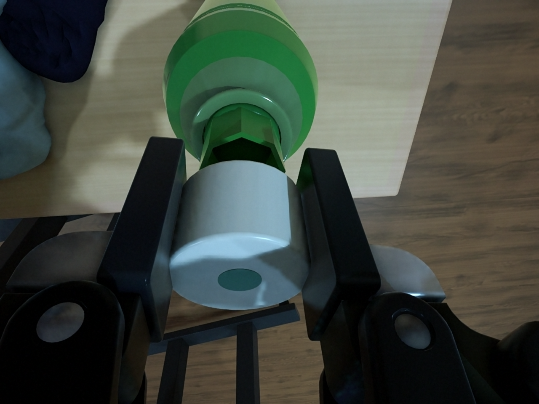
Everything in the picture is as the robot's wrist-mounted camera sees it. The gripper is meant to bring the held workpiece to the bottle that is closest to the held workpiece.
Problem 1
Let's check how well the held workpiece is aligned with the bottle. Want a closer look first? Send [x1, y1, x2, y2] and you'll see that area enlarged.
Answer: [110, 90, 350, 330]
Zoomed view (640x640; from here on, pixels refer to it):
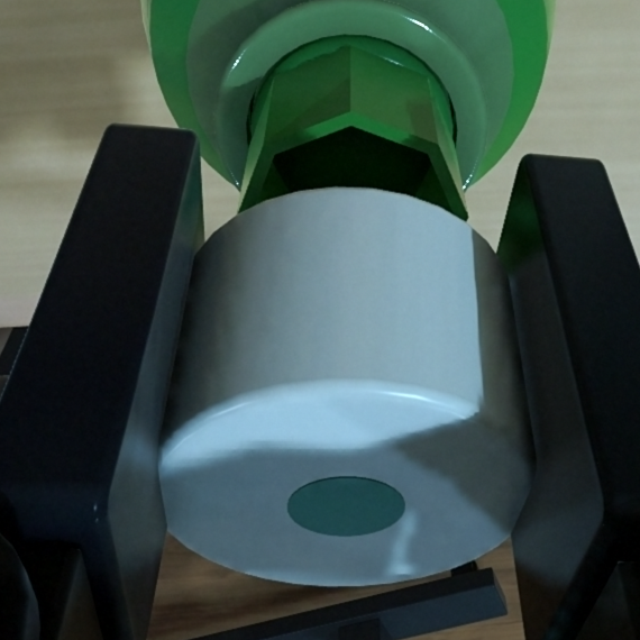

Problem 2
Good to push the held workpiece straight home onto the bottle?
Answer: No. Swing the held workpiece's tail end 9 degrees closer to the camera, pivoting on its leading end. Then push it straight on.
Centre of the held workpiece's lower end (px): (349,307)
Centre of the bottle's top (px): (353,218)
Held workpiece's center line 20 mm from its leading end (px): (346,500)
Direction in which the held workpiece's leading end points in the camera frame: [-0.05, -0.74, 0.67]
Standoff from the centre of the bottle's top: 15 mm
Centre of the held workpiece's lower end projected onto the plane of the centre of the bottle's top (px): (350,218)
